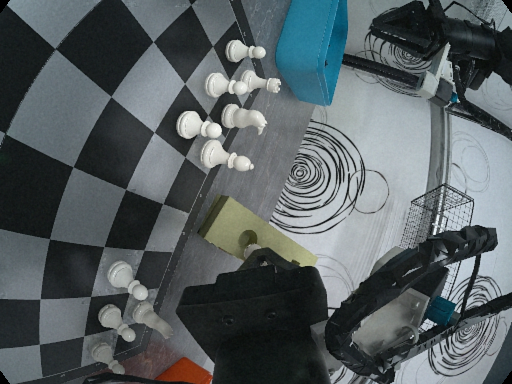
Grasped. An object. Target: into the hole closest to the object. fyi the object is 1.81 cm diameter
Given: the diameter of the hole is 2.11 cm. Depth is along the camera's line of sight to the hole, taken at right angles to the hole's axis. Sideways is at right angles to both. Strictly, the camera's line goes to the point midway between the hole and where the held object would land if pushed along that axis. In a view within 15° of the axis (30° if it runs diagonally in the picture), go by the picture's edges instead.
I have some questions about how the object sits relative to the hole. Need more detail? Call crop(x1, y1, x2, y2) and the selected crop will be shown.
crop(200, 200, 300, 300)
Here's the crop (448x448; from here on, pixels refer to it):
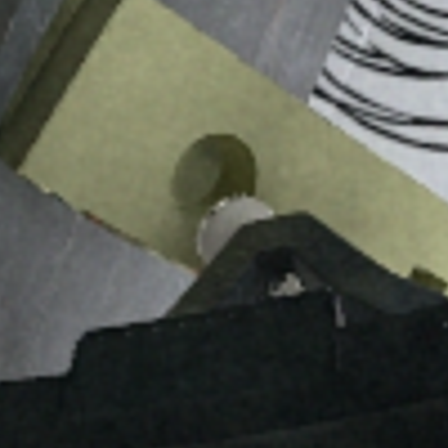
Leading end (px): [231, 232]
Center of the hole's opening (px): [215, 180]
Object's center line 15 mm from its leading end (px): [266, 257]
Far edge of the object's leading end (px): [260, 246]
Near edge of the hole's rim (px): [178, 159]
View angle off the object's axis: 37°
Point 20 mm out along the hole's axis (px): [261, 202]
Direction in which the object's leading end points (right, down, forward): [-0.50, -0.12, 0.86]
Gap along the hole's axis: 6.4 mm
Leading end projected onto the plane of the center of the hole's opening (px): [217, 224]
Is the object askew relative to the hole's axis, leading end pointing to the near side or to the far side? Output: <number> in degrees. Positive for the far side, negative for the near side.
-3
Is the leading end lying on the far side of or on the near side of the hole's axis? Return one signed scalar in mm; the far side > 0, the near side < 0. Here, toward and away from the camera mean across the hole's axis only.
5.9
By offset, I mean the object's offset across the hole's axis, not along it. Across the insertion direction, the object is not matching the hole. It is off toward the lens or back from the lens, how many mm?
Back from the lens, 5.9 mm.
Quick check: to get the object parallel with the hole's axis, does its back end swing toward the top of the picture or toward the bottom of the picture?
Up
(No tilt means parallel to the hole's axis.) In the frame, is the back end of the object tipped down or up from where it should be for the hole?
down
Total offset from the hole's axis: 10.3 mm
